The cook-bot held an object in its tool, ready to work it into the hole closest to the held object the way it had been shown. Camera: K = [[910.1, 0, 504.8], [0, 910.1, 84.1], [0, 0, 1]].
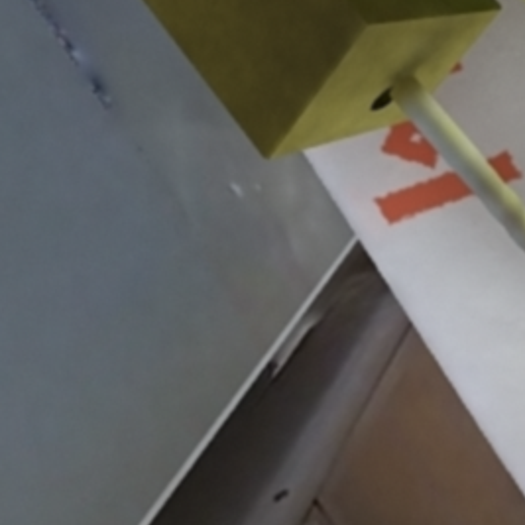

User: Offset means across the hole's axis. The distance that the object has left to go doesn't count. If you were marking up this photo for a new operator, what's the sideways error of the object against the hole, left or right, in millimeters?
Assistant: Right, 4 mm
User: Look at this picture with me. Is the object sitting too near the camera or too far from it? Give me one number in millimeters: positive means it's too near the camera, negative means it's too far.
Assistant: +5 mm
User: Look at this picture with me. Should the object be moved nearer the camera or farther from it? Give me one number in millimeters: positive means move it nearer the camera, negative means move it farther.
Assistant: -5 mm
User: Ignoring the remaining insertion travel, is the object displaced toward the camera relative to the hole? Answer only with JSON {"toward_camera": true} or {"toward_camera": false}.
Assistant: {"toward_camera": true}
